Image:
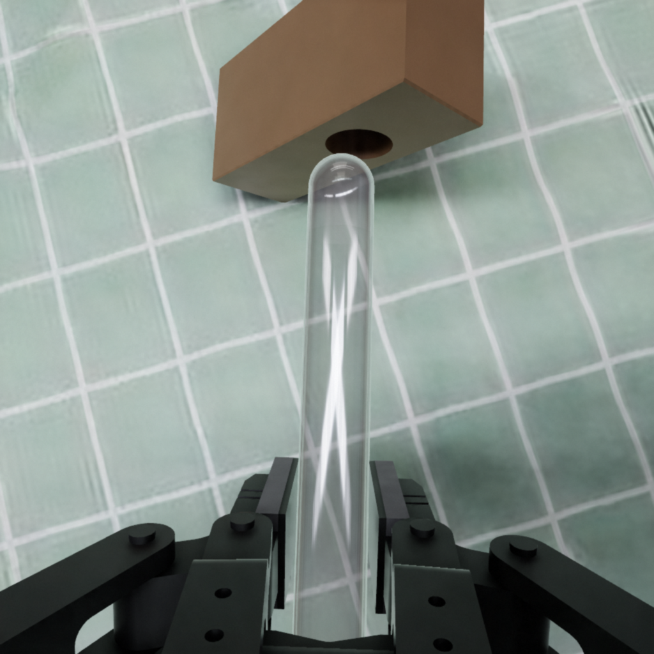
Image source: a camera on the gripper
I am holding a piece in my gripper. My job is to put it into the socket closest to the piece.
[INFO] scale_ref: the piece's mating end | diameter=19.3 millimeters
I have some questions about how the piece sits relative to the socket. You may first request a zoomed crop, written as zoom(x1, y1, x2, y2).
zoom(210, 90, 570, 450)
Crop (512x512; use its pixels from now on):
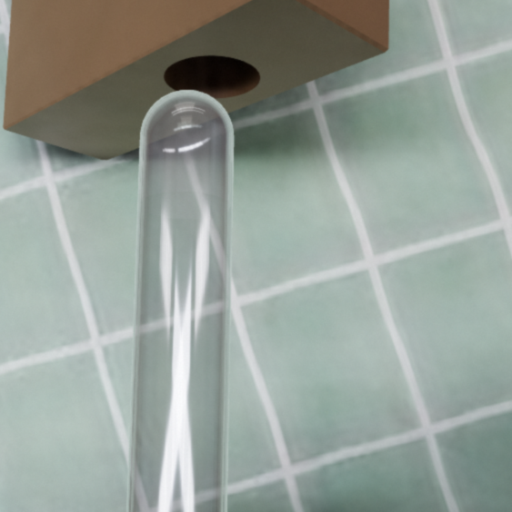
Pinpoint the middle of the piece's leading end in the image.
(188, 94)
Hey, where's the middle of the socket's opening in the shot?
(211, 78)
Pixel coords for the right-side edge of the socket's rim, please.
(260, 79)
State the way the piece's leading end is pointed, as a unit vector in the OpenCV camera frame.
[0.03, -0.99, 0.14]
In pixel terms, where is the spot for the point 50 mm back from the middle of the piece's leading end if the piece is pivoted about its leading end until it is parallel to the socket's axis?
(178, 332)
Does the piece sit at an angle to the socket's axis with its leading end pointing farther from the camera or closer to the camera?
Farther
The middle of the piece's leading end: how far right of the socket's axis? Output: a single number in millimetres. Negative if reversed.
-5
